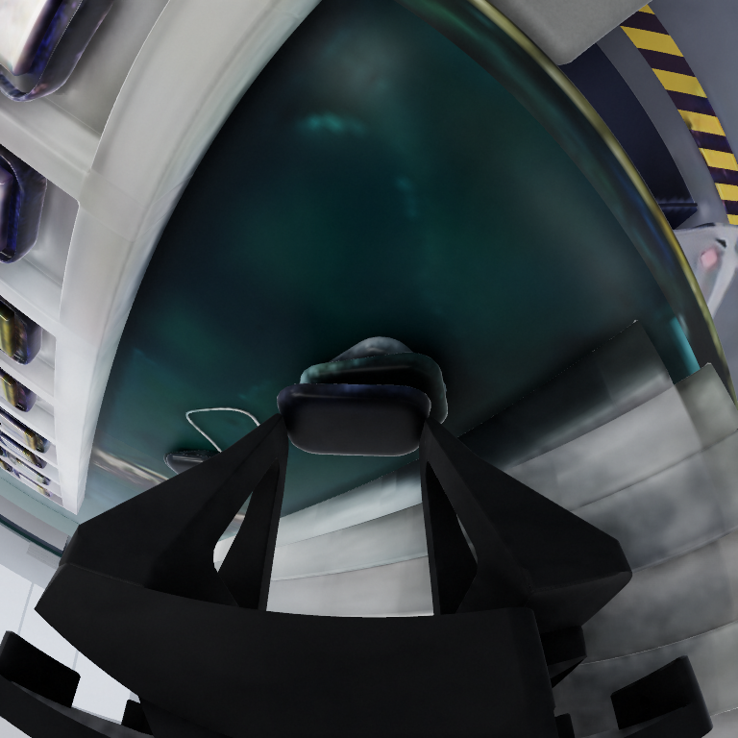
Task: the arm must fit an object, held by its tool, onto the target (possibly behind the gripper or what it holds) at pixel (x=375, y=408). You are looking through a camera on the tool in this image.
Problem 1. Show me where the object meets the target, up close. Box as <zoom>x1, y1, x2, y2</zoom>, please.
<zoom>210, 240, 500, 530</zoom>
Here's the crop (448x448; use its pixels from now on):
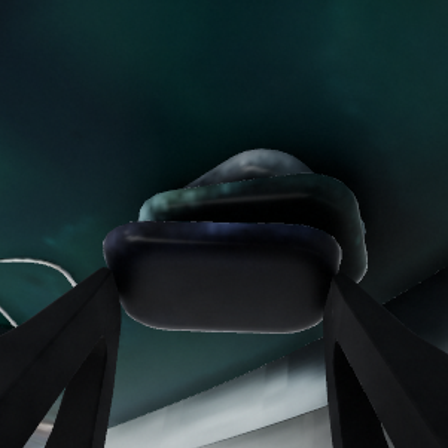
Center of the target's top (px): (254, 259)
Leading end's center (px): (222, 279)
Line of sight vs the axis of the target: 52 degrees
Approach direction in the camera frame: [0.08, -0.72, 0.69]
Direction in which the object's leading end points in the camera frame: [0.03, -0.76, 0.65]
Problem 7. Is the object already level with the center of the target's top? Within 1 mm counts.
No
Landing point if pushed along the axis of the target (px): (225, 255)
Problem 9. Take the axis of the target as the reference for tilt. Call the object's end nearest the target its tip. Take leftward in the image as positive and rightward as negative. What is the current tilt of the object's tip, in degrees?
3°
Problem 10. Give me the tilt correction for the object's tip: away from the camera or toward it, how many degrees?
Away from the camera, 3°
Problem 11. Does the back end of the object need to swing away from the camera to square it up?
No
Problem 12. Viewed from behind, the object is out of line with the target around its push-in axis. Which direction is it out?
Clockwise
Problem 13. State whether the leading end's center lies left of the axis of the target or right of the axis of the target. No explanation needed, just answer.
Left
